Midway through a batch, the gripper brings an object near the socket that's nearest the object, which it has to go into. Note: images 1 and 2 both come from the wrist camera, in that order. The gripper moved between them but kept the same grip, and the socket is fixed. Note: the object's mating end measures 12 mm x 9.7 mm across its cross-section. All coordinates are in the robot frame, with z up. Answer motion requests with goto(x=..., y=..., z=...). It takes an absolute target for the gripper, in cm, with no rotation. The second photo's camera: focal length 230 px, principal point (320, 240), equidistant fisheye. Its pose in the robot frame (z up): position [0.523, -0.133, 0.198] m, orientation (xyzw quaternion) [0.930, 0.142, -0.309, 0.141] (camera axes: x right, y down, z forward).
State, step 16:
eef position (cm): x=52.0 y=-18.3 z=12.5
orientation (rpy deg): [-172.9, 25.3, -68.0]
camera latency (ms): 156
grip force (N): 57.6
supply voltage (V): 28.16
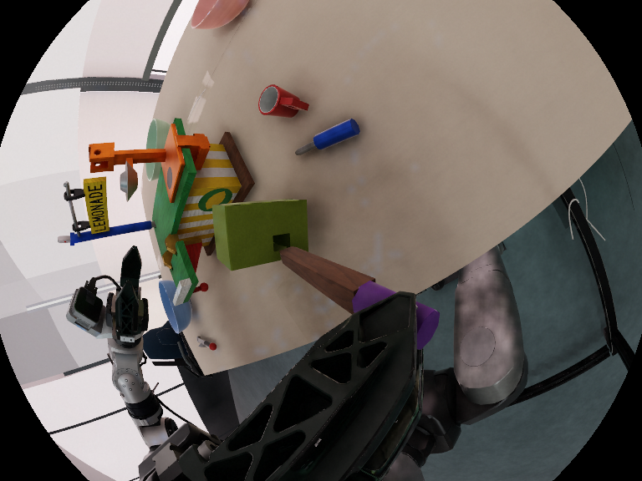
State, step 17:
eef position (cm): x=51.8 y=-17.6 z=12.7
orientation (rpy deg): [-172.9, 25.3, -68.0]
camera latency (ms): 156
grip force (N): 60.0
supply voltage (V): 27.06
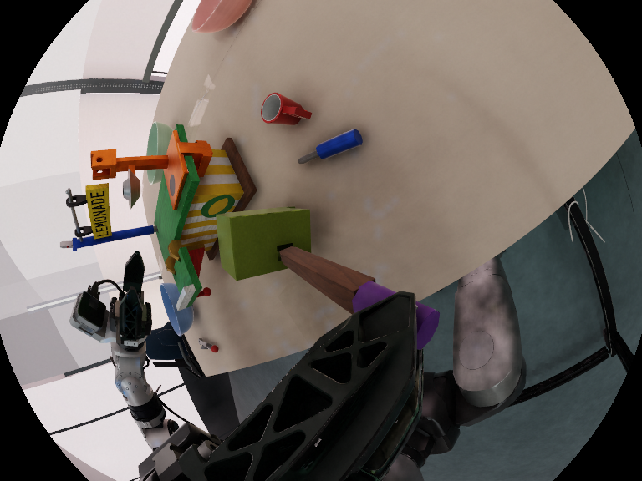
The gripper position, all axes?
x=51.8 y=-17.6 z=12.7
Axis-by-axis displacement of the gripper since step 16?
x=-0.2 y=0.7 z=0.2
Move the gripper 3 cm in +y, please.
goto(x=51.8, y=-14.6, z=12.7)
